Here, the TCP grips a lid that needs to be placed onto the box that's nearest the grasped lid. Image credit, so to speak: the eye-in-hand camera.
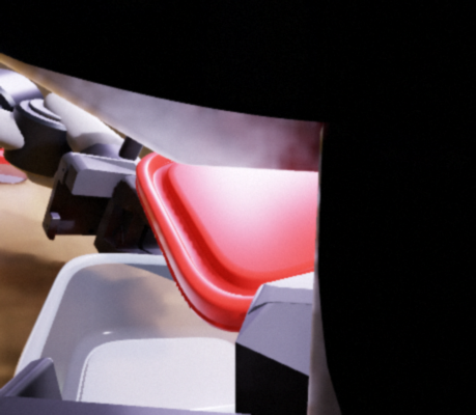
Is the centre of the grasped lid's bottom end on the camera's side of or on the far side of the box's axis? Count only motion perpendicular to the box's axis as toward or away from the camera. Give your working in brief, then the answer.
Bottom at [274, 202], box at [193, 307]
Gap along the axis ≈ 53.4 mm
Pushed straight on, it lands at [254, 296]
Its miss has a component of 18.4 px away from the camera
Scale that way ≈ 0.8 px/mm
Offset = 18.4 / 0.8 = 23.0 mm
Final answer: far side
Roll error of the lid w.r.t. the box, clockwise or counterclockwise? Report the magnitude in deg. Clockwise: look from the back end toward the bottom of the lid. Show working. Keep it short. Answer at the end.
Across its bottom, its midline runs from [153, 232] to [364, 179]
Matched to the box, that would run from [150, 222] to [373, 186]
So it's rolled about 9° counterclockwise
Final answer: counterclockwise, 9°
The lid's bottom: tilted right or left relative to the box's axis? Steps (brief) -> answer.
Bottom at [274, 202]
10 mm back along its center line: [273, 185]
If it were straight, that would be at [277, 184]
The difference has a component of 4.0 px left
At about 1.93 px/mm, that's 4.0 / 1.93 = 2.1 mm
Its back end leans asin(2.1 / 10) = 12° that way, so its bottom points right
Final answer: right
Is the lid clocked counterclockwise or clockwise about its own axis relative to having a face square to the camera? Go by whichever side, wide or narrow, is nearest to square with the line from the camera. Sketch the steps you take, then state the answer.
Across its bottom, its midline runs from [153, 232] to [364, 179]
Square to the camera, that would run from [154, 203] to [384, 200]
So it's rolled about 25° counterclockwise
Final answer: counterclockwise
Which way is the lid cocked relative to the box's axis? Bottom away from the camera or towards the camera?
away
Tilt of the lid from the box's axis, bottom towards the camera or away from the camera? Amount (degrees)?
away, 22°
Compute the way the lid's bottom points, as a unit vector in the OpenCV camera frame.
[-0.06, 0.85, 0.52]
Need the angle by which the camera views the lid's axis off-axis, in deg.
59°
